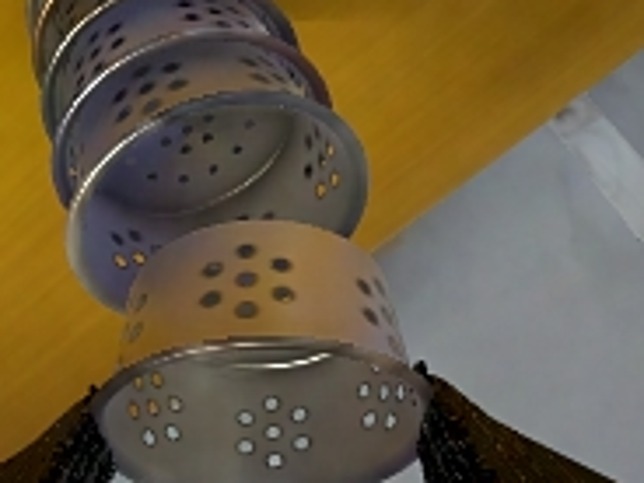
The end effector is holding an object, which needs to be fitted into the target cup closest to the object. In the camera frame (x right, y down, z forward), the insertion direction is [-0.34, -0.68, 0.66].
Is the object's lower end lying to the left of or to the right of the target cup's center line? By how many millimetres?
Right, 1.2 mm
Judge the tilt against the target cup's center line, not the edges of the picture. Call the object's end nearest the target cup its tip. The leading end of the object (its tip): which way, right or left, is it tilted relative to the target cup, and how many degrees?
Right, 16°
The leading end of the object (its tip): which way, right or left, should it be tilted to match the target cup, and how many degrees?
Left, 16°
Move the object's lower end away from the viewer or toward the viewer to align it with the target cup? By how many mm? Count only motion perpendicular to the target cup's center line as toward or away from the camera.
Toward, 10.8 mm
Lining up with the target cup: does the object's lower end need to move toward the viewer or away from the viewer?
Toward
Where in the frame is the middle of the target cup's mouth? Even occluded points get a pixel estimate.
(223, 222)
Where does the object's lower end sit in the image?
(259, 300)
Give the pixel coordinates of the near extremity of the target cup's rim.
(184, 118)
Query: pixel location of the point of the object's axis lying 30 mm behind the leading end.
(263, 413)
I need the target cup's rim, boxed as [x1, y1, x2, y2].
[81, 106, 358, 317]
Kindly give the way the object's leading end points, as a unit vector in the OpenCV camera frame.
[-0.07, -0.74, 0.67]
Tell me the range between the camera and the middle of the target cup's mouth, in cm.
20.9 cm
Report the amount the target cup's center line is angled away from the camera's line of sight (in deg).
47°
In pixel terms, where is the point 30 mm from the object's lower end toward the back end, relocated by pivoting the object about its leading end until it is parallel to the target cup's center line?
(301, 404)
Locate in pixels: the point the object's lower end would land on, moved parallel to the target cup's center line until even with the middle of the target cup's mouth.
(239, 248)
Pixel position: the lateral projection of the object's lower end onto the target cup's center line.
(243, 274)
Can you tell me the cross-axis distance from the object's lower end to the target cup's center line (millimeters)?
10.8 mm
